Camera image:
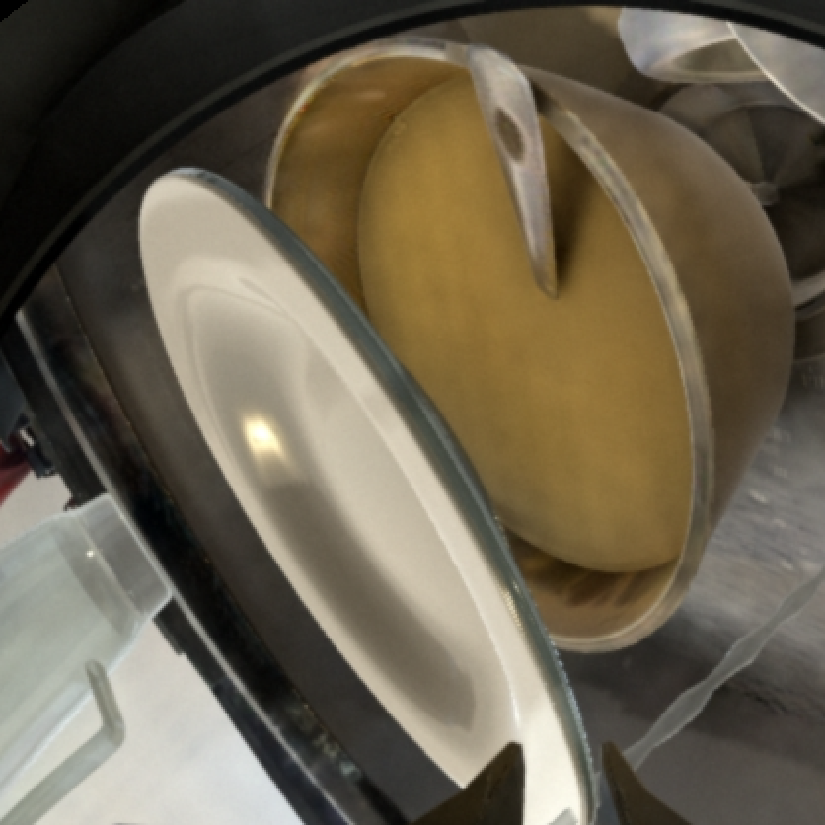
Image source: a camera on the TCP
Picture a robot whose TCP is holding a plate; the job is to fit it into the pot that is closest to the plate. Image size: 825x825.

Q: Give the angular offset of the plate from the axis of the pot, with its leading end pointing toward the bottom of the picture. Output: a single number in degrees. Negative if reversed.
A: -1
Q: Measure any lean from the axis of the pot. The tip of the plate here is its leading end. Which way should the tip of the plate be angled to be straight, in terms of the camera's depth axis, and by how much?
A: Away from the camera, 3°
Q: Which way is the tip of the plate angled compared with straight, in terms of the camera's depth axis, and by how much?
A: Toward the camera, 3°
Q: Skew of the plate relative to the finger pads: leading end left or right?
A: Right
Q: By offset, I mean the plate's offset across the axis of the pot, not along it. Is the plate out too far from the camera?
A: Yes
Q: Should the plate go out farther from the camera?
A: No
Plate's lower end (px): (397,493)
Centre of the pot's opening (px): (424,378)
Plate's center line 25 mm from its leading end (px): (325,539)
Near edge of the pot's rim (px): (644,250)
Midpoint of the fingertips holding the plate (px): (559,736)
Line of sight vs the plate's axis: 72°
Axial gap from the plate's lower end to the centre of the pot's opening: 22.5 mm
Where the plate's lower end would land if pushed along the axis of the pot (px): (457,457)
